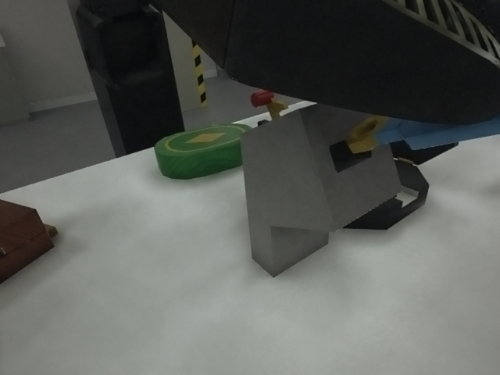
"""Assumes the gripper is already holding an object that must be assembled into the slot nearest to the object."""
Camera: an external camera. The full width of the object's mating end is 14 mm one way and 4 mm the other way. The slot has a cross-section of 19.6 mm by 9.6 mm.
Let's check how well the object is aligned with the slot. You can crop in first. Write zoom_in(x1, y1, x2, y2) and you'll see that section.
zoom_in(270, 50, 430, 210)
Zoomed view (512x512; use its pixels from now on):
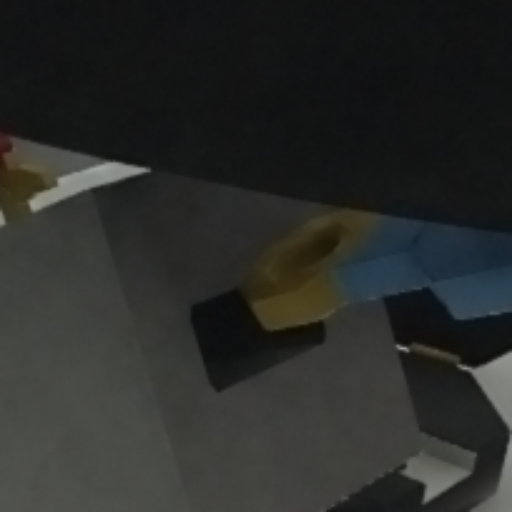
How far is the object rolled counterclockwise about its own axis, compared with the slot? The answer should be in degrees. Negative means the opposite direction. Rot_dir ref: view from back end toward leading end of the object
23
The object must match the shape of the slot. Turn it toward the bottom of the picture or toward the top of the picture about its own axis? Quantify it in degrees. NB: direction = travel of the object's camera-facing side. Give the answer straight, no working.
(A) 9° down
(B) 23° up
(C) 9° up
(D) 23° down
B
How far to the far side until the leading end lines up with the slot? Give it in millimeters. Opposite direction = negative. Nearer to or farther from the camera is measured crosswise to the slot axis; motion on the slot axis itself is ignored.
4
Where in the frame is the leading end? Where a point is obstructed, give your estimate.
(259, 282)
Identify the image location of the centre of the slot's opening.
(261, 325)
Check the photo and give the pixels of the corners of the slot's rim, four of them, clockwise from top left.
(187, 308), (305, 260), (328, 340), (213, 394)
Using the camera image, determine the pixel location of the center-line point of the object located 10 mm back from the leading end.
(342, 260)
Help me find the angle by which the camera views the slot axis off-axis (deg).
49
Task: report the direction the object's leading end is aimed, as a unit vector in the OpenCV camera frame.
[-0.49, 0.07, 0.87]
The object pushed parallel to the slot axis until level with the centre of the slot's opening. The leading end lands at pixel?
(226, 290)
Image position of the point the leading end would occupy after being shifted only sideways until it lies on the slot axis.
(294, 318)
